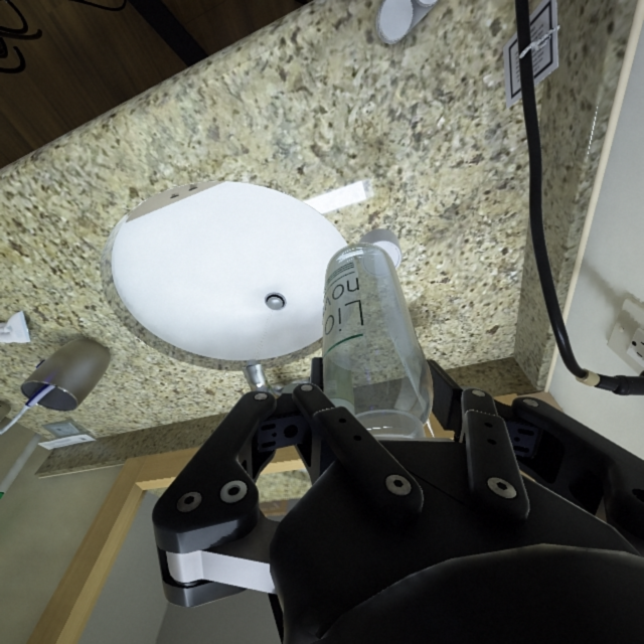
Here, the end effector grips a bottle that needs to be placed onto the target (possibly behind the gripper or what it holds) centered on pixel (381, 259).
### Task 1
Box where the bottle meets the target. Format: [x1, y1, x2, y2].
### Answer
[280, 200, 450, 370]
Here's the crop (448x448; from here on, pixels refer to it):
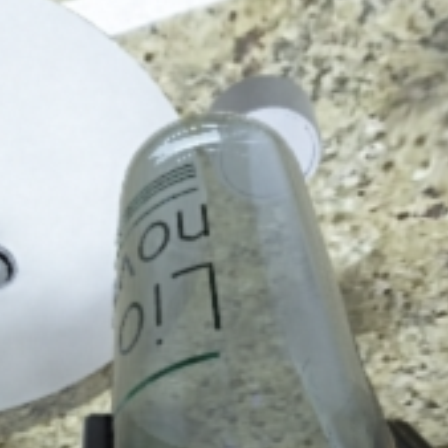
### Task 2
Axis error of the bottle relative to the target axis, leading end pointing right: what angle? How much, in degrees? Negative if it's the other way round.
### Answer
1
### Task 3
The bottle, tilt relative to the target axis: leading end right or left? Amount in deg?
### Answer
right, 1°
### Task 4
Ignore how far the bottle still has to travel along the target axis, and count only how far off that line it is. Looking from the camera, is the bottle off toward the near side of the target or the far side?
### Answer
Far side
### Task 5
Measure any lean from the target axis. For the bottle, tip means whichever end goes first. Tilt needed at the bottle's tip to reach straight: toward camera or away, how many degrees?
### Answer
Away, 5°
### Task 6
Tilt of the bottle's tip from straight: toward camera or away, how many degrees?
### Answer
Toward, 5°
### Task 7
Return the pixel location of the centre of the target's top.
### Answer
[267, 157]
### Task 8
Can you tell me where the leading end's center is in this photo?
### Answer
[209, 188]
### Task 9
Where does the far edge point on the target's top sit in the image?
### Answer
[276, 201]
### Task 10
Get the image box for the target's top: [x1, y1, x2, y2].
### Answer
[213, 105, 321, 203]
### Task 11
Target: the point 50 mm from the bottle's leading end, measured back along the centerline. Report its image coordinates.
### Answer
[224, 298]
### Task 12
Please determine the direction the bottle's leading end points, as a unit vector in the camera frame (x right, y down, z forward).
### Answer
[0.02, -0.71, 0.71]
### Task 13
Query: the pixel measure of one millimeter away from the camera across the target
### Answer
2.9
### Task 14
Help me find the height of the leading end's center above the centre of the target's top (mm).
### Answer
5 mm
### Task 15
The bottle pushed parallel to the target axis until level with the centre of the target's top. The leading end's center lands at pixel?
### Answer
[208, 180]
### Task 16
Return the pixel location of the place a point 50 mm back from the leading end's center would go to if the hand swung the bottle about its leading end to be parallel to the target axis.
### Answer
[225, 284]
